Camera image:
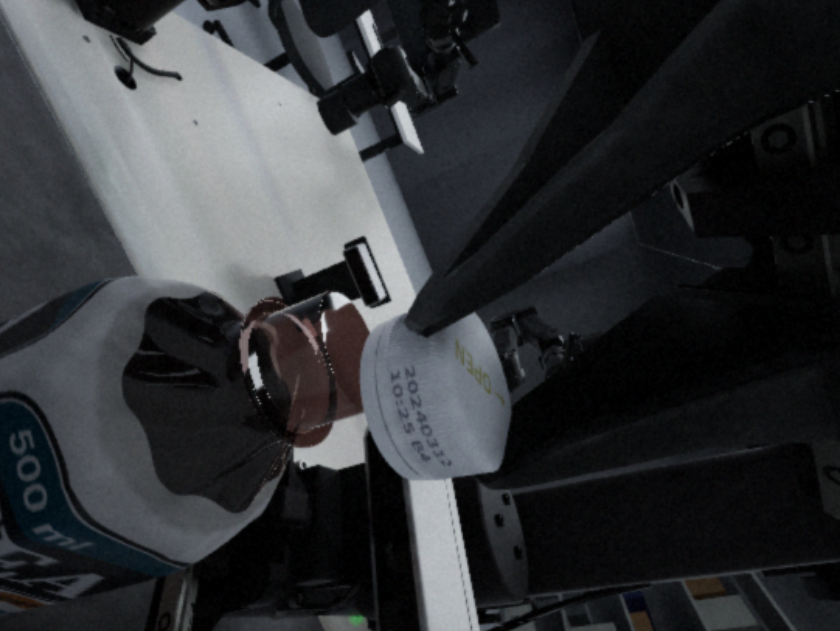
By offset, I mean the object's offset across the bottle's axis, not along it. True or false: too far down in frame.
True
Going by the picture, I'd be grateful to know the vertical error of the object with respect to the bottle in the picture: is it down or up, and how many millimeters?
Down, 12 mm
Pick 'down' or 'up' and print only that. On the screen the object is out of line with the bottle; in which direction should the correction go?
up
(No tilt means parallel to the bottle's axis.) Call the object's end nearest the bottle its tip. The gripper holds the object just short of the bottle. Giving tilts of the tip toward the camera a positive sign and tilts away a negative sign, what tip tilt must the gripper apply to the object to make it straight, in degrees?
+12°
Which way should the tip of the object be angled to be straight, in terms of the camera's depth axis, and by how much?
Toward the camera, 12°
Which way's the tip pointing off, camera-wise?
Away from the camera.
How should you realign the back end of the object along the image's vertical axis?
Tilt it up
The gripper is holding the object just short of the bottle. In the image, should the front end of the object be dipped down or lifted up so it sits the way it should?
down
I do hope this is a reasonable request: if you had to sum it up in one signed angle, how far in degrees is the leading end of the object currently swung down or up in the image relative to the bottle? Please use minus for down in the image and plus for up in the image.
+2°
